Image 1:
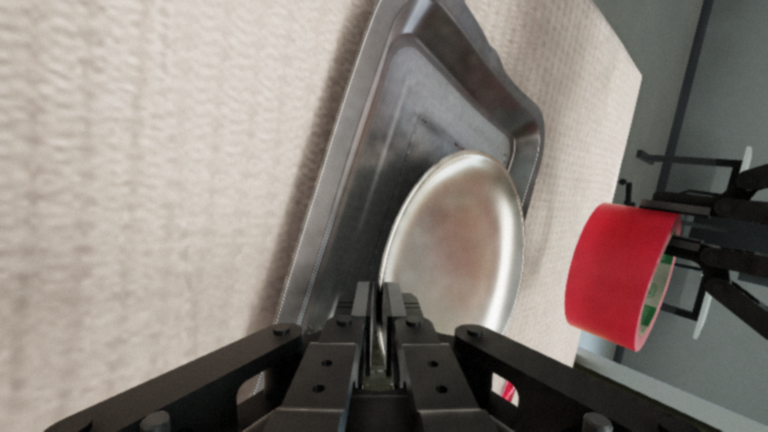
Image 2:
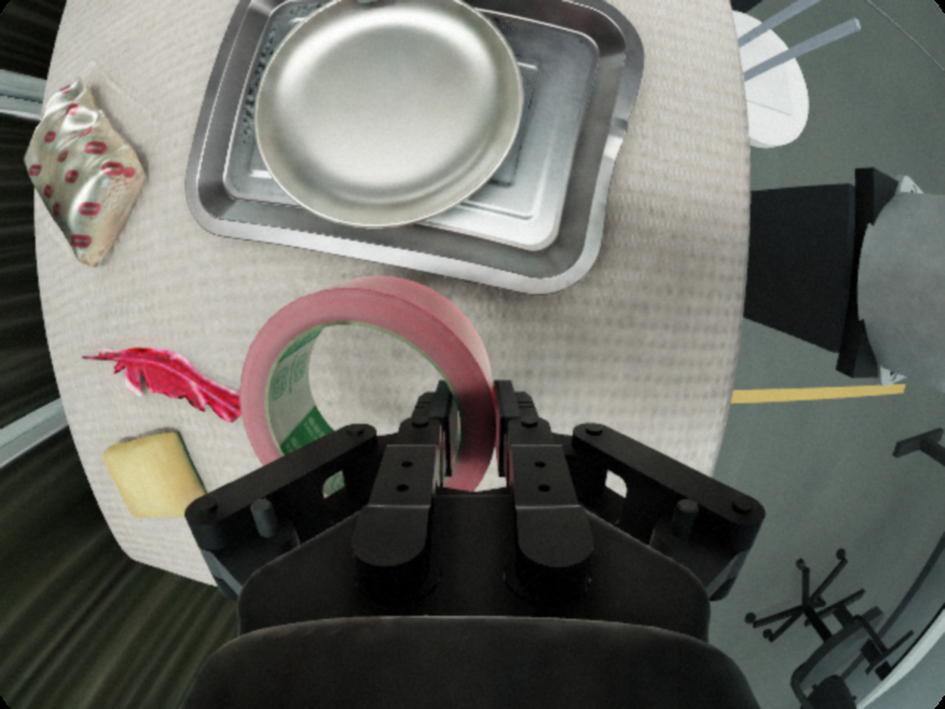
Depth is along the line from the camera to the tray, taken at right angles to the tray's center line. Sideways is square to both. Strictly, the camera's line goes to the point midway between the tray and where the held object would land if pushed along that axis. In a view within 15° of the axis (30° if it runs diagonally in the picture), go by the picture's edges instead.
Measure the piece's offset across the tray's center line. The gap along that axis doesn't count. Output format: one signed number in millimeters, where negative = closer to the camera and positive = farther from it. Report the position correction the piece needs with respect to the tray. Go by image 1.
-7.6
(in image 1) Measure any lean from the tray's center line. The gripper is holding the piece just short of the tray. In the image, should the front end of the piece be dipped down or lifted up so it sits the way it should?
up
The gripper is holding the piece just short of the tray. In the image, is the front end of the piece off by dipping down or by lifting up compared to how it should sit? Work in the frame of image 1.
down
